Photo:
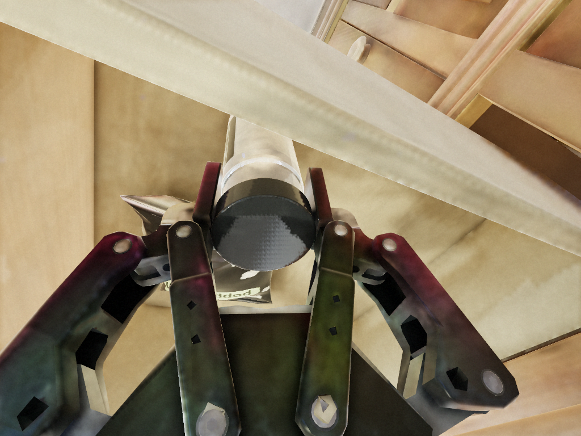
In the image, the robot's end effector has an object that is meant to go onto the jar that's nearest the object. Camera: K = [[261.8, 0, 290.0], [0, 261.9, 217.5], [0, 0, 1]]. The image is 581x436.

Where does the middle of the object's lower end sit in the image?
(263, 219)

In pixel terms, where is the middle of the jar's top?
(264, 211)

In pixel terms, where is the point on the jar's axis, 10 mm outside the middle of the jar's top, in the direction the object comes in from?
(264, 226)

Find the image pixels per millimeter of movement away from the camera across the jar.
1.6

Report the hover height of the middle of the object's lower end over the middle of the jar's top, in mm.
5.2 mm

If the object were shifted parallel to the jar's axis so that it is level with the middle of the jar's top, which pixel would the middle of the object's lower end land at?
(263, 212)

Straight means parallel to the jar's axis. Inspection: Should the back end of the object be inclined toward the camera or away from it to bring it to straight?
The back end should be inclined 4° away from the camera.

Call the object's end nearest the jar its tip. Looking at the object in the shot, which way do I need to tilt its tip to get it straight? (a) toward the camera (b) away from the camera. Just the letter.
a

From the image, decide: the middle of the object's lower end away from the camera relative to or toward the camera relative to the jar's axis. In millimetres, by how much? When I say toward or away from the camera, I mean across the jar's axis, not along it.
Away, 0.1 mm
